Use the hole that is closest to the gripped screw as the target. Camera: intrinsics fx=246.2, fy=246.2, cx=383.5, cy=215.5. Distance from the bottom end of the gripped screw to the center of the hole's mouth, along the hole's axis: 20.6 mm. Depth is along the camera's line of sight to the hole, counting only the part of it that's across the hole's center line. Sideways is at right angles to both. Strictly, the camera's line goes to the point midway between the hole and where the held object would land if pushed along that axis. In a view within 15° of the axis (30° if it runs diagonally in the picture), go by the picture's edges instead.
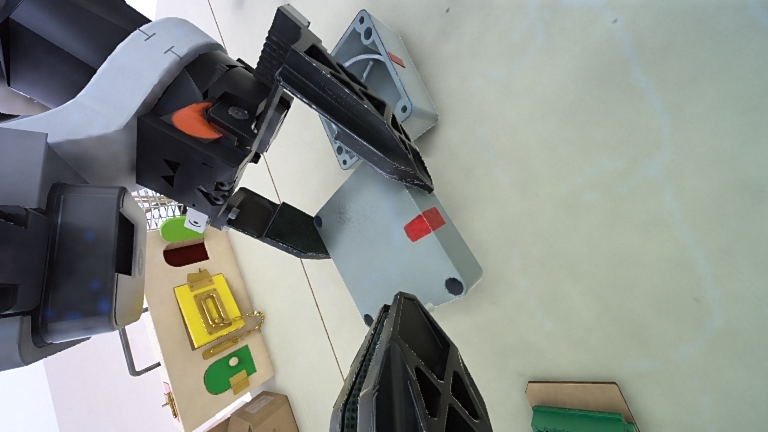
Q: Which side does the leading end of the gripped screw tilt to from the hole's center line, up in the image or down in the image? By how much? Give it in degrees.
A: Unclear from this view: probably between 26° up and 16° down. A closer look or another angle would help.
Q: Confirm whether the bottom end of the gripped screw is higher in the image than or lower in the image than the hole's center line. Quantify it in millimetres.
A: 0.5 mm higher
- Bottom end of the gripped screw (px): [430, 307]
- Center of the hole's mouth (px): [453, 286]
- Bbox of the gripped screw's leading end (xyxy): [425, 301, 435, 313]
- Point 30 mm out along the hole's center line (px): [418, 321]
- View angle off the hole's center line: 34°
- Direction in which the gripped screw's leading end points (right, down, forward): [0.63, 0.00, 0.78]
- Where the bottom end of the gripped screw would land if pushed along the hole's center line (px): [452, 285]
